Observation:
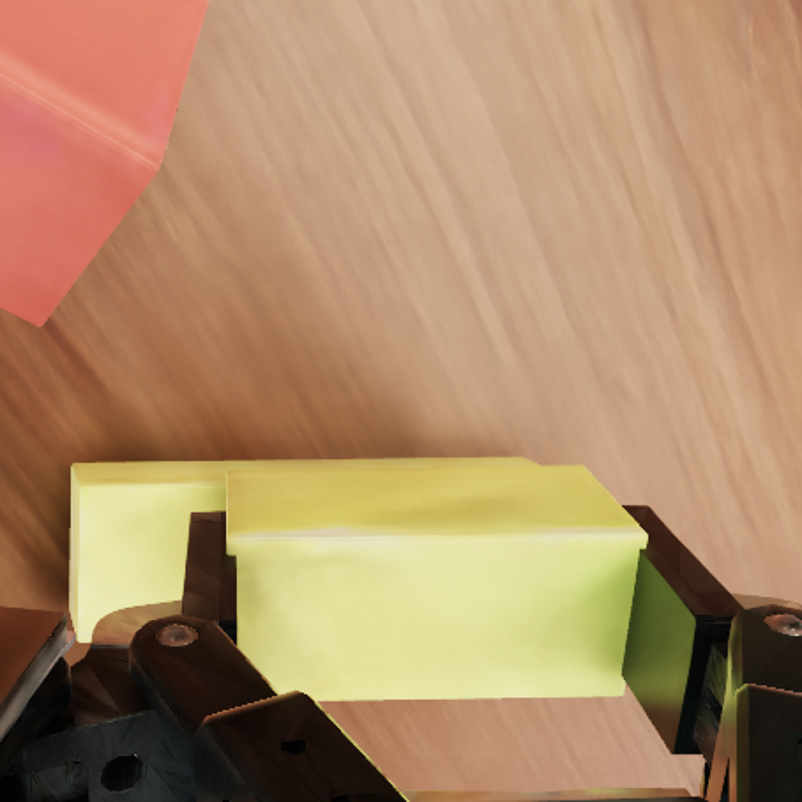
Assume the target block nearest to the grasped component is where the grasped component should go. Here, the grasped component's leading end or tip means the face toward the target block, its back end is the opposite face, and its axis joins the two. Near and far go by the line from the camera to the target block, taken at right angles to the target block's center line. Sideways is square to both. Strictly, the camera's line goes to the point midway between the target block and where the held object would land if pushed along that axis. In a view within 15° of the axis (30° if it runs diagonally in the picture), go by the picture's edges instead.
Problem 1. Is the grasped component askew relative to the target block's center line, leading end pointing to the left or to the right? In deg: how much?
Right, 12 deg

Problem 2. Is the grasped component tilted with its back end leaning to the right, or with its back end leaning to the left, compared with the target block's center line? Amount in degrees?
Left, 12 deg

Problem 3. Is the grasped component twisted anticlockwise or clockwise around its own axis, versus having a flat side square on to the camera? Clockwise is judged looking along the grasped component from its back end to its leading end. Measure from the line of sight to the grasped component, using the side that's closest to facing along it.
Clockwise

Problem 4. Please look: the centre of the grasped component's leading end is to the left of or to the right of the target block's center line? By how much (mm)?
Right, 11.6 mm

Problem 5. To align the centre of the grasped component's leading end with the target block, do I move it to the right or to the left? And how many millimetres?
Left, 11.6 mm

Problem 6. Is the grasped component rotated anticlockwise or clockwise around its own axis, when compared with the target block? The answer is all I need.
Anticlockwise

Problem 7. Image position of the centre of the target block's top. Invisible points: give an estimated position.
(328, 558)

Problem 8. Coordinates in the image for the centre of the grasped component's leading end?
(401, 540)

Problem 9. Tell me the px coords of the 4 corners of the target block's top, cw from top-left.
(78, 485), (564, 475), (538, 619), (75, 646)

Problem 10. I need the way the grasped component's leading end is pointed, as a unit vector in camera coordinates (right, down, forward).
[0.00, -0.39, 0.92]

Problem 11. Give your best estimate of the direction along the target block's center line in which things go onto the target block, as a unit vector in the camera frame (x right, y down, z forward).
[-0.24, -0.34, 0.91]

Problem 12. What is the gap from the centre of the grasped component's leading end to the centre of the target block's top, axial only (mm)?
8.6 mm
